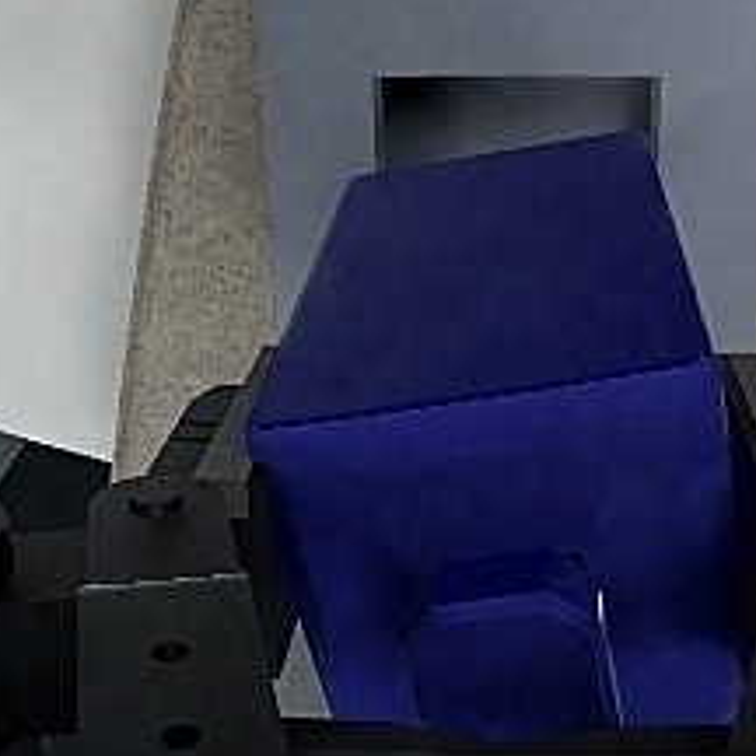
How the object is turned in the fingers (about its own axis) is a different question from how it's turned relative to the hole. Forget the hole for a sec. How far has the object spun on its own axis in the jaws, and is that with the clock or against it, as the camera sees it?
11 degrees against the clock

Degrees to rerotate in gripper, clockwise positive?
+11°

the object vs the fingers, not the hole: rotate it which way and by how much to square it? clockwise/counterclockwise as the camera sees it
clockwise, 11°

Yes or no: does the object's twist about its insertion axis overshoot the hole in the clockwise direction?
No

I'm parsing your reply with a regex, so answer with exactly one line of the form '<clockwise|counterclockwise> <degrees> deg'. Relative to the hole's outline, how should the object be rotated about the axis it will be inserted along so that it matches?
clockwise 10 deg
